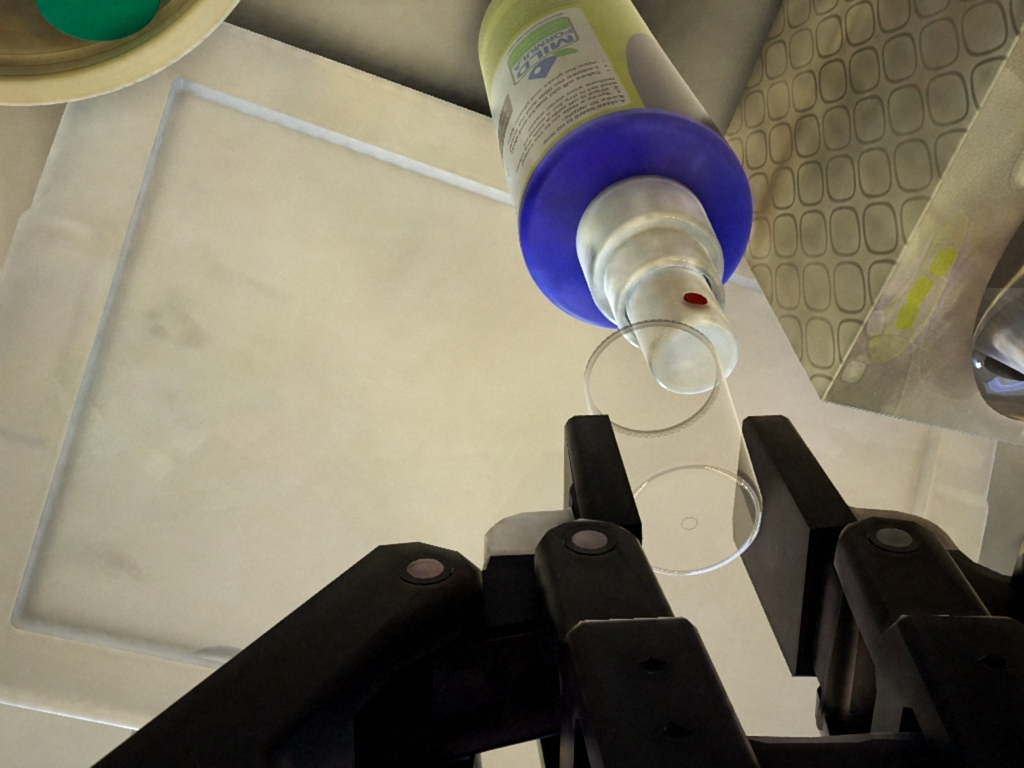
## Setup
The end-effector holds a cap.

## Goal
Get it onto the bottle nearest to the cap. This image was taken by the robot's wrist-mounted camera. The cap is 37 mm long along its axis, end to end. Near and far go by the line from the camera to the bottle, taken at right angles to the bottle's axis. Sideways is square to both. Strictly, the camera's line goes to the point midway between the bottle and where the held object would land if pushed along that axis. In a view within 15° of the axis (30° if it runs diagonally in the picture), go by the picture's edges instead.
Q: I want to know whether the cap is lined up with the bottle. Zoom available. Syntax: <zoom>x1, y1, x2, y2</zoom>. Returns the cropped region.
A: <zoom>410, 280, 820, 690</zoom>
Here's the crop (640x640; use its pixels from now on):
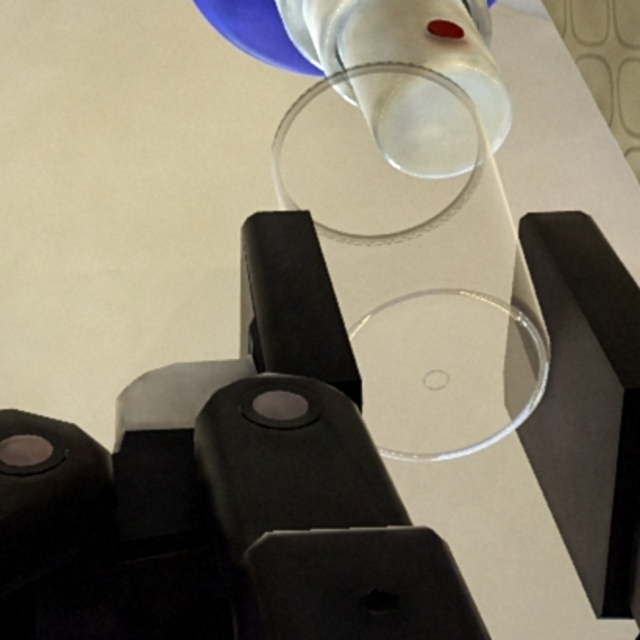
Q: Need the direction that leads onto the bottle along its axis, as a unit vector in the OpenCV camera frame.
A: [-0.09, -0.54, 0.83]
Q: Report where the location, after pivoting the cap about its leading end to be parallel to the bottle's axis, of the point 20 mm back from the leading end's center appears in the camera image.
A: (418, 265)
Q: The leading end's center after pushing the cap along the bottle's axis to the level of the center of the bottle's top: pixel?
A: (362, 109)
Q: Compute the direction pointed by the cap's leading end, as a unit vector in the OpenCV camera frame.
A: [-0.04, -0.55, 0.83]
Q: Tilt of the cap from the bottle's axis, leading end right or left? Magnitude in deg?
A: Right, 3.1°
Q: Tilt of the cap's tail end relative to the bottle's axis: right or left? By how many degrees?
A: Left, 3.1°
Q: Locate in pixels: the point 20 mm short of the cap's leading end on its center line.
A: (407, 266)
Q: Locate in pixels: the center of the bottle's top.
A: (445, 123)
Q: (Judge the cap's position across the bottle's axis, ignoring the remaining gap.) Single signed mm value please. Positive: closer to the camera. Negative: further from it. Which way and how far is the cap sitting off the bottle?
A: 6
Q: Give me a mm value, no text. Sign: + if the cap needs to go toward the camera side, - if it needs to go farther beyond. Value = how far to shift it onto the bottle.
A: -6
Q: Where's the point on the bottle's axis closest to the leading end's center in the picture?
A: (464, 168)
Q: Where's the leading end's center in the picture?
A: (378, 154)
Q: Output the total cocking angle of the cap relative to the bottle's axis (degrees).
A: 3.2°
